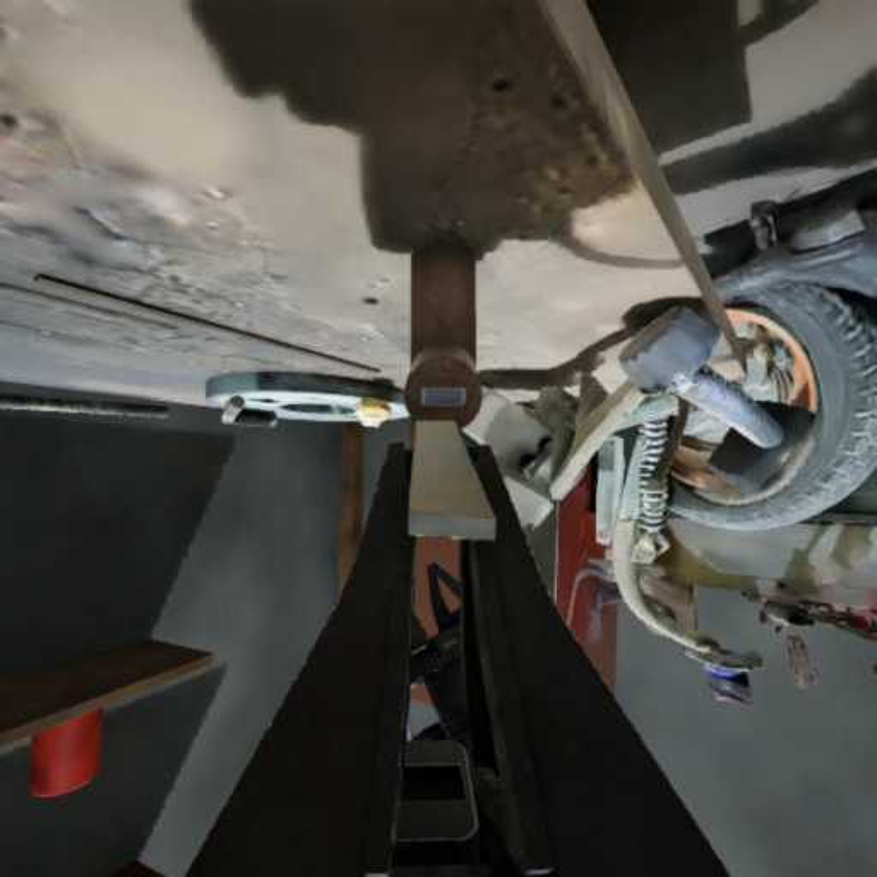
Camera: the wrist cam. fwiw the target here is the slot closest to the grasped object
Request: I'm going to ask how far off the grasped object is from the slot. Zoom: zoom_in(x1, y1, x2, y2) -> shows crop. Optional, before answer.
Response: zoom_in(340, 330, 520, 510)
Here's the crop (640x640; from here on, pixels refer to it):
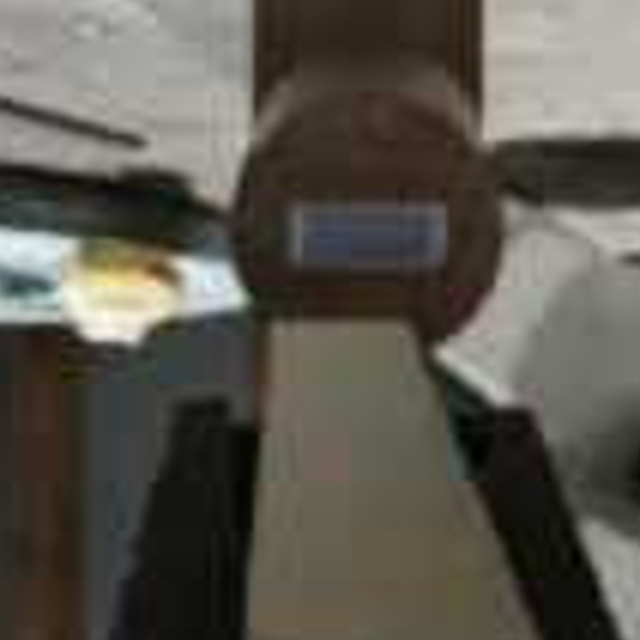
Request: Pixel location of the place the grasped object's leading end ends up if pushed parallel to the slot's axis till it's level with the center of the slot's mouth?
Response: x=344, y=237
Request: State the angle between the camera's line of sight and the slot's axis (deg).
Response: 14°
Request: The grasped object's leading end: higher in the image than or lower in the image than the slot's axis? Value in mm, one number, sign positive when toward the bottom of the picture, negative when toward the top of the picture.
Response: 0.2
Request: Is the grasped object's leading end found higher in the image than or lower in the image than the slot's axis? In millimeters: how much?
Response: lower, 0.2 mm
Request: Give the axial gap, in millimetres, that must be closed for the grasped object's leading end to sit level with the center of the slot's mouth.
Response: Unclear from nearly end-on: probably 25 to 41 mm. A look from the side would help.
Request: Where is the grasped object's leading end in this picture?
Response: x=338, y=347
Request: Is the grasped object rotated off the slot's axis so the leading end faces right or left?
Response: left
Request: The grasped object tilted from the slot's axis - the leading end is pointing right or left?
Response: left
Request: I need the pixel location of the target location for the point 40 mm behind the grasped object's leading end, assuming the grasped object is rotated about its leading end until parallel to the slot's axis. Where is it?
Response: x=323, y=613
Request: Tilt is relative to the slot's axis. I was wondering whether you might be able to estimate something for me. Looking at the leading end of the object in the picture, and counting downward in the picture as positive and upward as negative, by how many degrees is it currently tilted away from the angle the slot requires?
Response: +2°
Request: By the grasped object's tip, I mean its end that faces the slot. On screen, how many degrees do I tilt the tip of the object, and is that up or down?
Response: 2°, up
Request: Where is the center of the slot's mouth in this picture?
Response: x=367, y=235
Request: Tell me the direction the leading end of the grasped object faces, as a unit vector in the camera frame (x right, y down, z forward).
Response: [-0.05, -0.29, 0.96]
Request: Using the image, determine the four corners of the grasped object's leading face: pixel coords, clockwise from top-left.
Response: x=268, y=319, x=407, y=320, x=406, y=374, x=268, y=374
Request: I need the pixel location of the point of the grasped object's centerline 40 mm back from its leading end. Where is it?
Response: x=375, y=579
